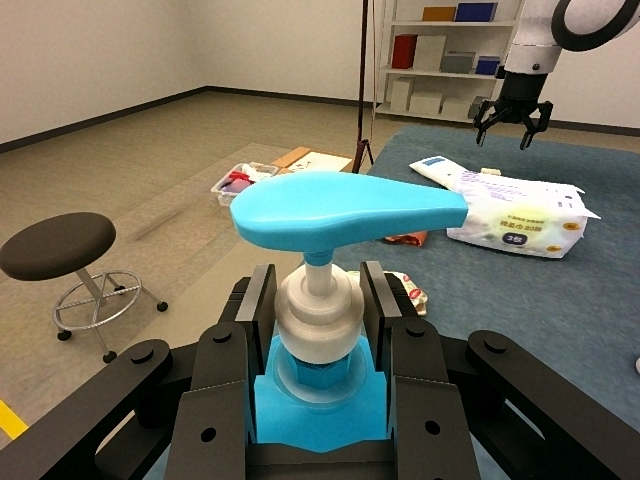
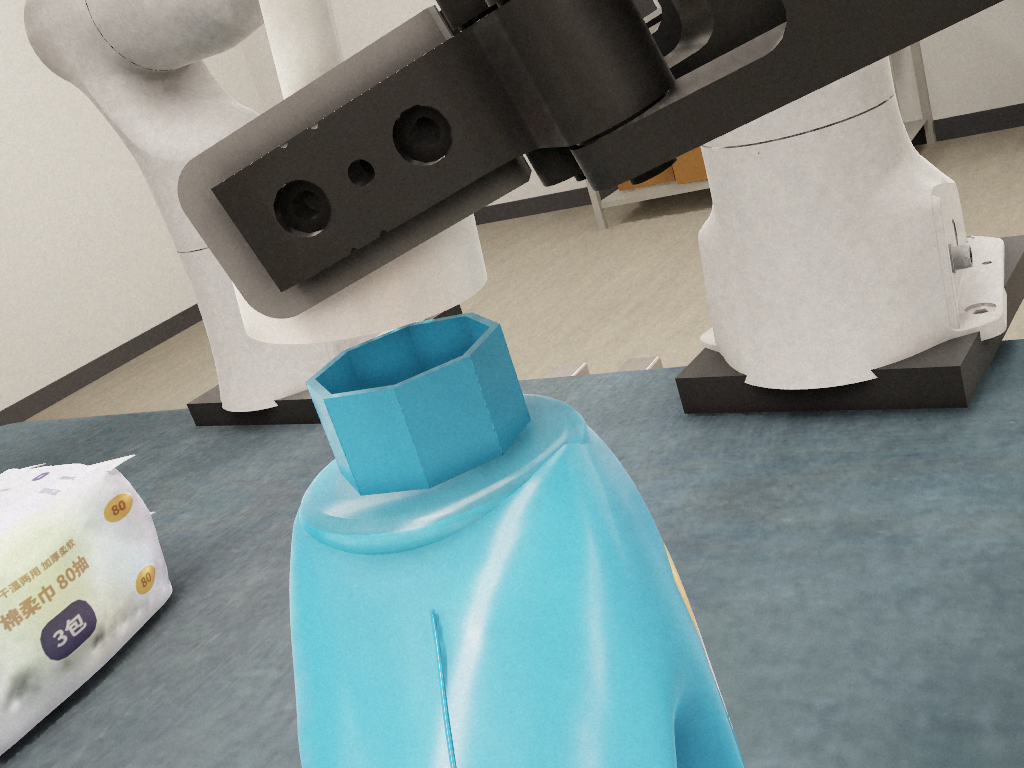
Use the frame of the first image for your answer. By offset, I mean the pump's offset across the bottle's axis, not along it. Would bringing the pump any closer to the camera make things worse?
No

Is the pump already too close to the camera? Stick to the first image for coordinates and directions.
No

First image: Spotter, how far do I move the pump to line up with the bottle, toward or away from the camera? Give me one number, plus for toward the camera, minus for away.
+2.3 mm

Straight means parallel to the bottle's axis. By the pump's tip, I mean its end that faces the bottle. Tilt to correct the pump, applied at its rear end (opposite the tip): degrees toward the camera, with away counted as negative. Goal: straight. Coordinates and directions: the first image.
-7°

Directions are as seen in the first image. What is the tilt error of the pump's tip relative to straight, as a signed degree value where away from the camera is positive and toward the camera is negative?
+7°

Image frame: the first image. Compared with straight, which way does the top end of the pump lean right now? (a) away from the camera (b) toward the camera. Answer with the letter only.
b
